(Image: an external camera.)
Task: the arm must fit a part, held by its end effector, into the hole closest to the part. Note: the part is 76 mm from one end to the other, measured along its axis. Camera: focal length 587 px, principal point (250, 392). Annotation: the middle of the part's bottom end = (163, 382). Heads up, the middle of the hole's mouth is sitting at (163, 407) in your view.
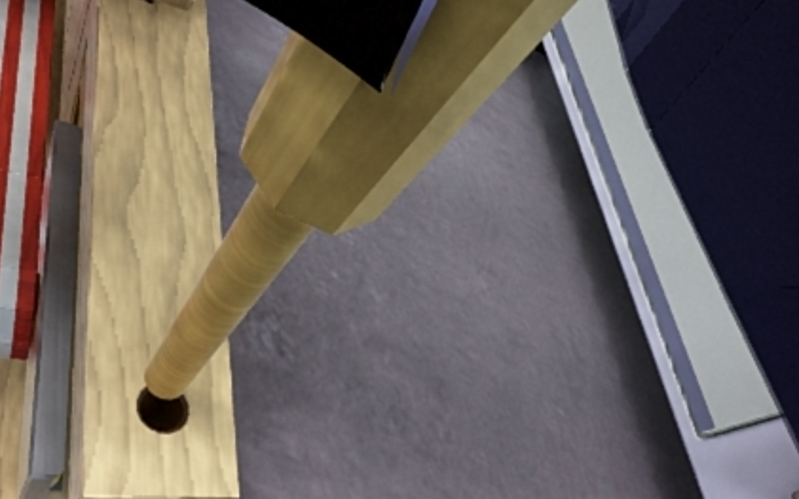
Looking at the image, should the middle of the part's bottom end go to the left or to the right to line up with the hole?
Right
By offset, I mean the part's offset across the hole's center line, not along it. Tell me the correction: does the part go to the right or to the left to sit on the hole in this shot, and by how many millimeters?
To the right, 1 millimeter
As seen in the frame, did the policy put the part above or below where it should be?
Above
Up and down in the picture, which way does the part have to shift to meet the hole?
Down
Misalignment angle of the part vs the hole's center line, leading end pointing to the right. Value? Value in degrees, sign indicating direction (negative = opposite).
1
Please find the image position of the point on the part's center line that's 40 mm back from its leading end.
(295, 192)
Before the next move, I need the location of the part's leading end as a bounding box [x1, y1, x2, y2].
[141, 362, 184, 402]
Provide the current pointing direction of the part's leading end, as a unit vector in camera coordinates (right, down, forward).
[-0.39, 0.37, 0.84]
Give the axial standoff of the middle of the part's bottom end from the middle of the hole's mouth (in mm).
4 mm
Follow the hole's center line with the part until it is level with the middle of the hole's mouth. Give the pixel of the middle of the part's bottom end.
(156, 392)
